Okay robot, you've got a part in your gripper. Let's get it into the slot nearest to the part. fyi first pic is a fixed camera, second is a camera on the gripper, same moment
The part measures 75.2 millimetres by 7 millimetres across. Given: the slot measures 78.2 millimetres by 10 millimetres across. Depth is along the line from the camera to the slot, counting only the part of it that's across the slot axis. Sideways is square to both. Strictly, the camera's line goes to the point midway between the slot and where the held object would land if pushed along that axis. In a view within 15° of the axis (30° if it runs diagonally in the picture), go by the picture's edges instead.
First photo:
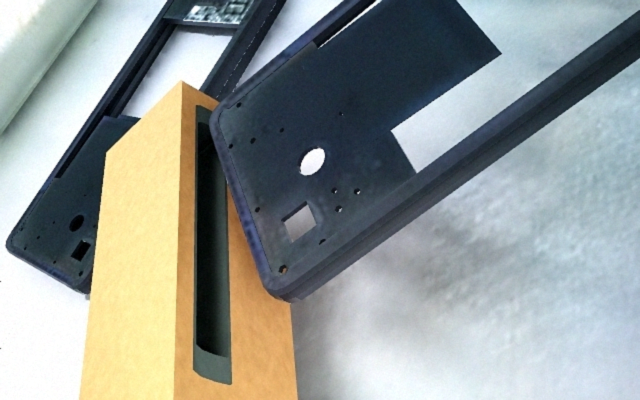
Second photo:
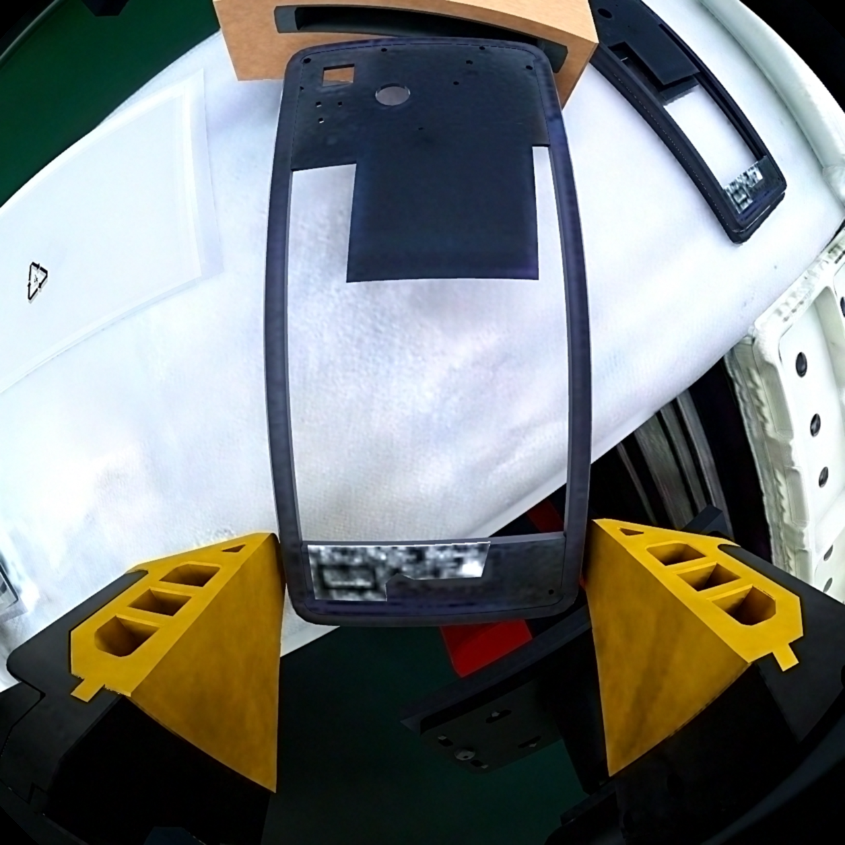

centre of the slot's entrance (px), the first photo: (211, 226)
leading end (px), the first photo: (237, 204)
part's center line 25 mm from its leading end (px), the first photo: (308, 149)
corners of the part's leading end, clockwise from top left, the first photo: (203, 120), (218, 132), (279, 306), (262, 296)
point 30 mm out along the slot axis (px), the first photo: (283, 170)
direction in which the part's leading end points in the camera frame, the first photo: [-0.78, 0.58, 0.24]
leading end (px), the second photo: (417, 42)
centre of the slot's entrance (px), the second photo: (416, 25)
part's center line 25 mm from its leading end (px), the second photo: (420, 98)
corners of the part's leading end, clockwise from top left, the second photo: (297, 46), (537, 42), (532, 57), (302, 61)
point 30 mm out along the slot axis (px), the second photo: (393, 69)
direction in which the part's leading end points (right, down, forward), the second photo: [-0.03, -0.99, -0.11]
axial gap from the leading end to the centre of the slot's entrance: 9.8 mm
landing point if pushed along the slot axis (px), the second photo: (423, 29)
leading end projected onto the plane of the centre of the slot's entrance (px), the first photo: (215, 221)
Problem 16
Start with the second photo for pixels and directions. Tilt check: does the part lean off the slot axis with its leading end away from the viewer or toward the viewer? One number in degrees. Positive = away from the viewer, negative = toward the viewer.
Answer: -7
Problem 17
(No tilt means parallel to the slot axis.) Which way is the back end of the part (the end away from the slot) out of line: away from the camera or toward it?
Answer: Away from the camera
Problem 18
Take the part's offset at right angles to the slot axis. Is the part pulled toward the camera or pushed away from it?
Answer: pushed
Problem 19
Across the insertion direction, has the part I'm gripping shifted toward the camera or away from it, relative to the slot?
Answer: It has shifted away from the camera.
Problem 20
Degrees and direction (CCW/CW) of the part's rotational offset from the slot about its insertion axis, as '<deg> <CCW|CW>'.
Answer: 4 CCW
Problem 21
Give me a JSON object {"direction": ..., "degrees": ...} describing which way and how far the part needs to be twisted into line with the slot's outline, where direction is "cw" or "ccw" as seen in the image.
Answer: {"direction": "cw", "degrees": 4}
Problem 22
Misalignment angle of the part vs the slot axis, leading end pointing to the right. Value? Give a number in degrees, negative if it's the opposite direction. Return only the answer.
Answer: -16
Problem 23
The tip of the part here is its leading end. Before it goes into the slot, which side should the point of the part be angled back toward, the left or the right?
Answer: It should be angled back toward the right.
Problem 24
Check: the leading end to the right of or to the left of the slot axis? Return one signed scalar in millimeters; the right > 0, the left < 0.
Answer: 2.7
